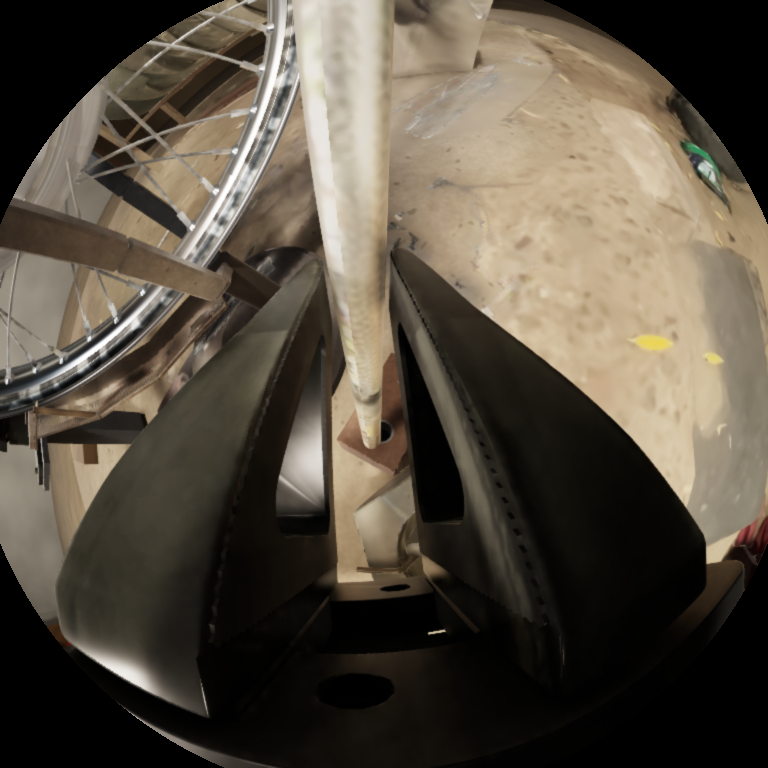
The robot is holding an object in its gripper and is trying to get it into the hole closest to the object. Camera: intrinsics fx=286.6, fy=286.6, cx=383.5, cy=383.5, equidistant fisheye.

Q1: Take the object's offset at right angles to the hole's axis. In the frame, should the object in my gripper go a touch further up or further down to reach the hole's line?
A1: up
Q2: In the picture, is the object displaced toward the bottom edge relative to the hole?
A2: Yes
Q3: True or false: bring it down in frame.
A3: False
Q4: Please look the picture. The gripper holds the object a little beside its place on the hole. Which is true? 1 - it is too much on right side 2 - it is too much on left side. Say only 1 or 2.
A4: 2
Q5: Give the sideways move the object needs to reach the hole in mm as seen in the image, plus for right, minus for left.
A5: +7.2 mm
